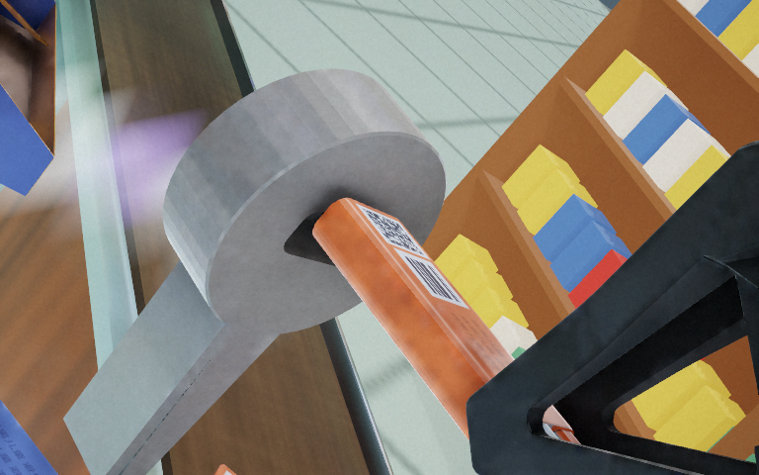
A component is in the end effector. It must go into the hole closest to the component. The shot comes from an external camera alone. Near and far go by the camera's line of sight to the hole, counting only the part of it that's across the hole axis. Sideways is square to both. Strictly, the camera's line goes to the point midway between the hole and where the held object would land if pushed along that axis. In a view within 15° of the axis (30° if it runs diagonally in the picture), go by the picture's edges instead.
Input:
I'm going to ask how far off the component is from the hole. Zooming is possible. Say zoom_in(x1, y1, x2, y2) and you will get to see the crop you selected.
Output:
zoom_in(200, 80, 580, 460)
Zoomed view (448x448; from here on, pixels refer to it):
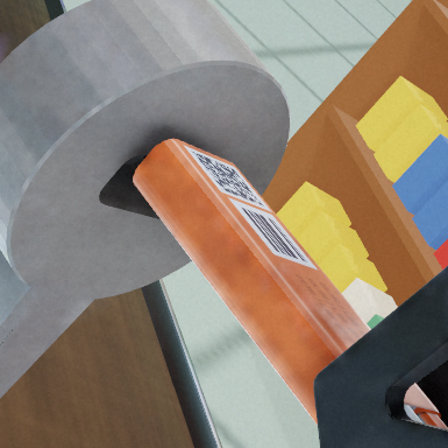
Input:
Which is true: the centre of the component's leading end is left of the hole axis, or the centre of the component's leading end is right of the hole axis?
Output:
right
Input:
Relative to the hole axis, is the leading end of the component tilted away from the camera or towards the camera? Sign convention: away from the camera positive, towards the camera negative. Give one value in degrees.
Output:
2
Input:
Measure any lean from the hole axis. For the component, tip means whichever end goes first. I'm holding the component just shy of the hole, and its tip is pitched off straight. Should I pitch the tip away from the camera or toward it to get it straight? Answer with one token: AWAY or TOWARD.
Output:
TOWARD
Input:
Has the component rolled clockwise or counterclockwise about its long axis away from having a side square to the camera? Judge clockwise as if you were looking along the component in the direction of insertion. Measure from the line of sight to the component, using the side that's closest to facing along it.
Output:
counterclockwise
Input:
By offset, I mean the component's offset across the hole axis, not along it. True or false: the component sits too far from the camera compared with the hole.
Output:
False
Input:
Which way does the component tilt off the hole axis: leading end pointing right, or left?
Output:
left
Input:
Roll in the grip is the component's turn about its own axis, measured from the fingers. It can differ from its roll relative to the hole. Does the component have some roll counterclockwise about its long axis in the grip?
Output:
no
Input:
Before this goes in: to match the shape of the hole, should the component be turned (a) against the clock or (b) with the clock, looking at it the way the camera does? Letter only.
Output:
a
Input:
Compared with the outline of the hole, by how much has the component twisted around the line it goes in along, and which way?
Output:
Clockwise, 3°.
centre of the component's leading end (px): [184, 172]
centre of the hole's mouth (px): [155, 188]
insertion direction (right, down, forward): [-0.51, -0.68, 0.53]
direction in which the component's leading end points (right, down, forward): [-0.52, -0.64, 0.57]
